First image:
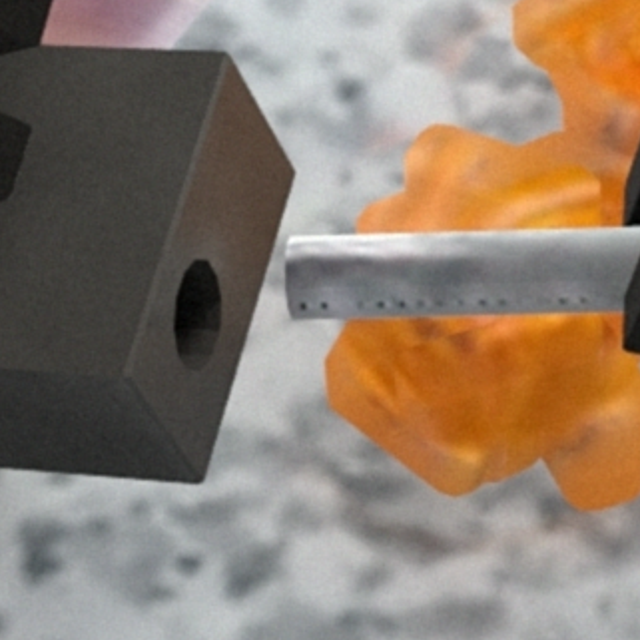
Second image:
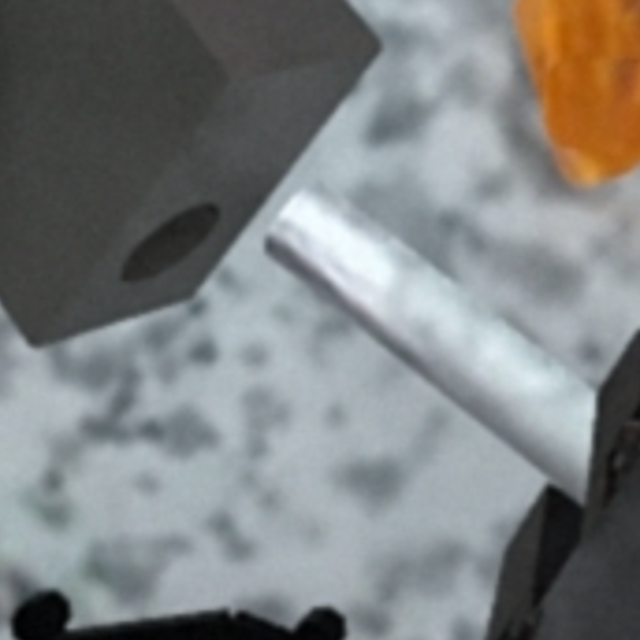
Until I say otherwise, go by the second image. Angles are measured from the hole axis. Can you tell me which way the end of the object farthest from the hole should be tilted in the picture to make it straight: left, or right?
Left
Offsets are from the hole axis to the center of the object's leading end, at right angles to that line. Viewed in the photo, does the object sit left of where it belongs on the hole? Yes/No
No
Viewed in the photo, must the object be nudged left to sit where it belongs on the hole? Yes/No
Yes
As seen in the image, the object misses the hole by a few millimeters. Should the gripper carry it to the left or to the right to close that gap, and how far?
To the left, 9.7 mm
